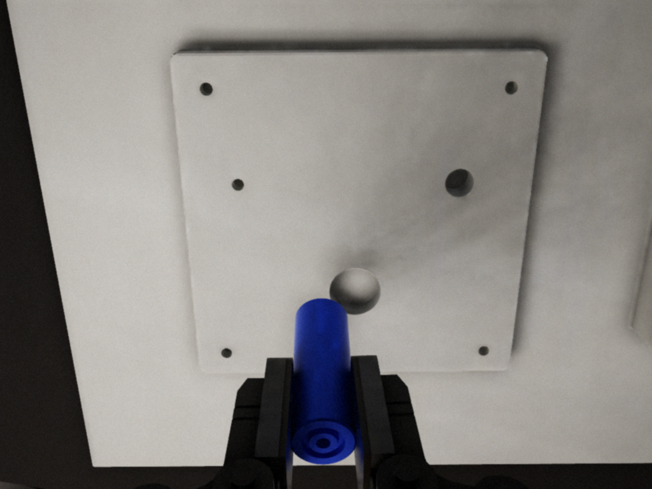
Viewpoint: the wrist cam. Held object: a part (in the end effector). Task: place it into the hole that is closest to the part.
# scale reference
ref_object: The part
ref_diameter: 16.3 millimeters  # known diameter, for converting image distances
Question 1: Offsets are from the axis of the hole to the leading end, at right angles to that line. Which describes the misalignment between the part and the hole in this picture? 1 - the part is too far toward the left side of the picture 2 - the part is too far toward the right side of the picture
1
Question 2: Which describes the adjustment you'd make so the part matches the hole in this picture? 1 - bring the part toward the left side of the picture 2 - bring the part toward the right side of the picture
2
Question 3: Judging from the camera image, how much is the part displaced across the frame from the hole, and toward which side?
11.4 mm toward the left
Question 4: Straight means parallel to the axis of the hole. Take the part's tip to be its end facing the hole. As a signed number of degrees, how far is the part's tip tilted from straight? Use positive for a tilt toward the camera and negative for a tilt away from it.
+9°
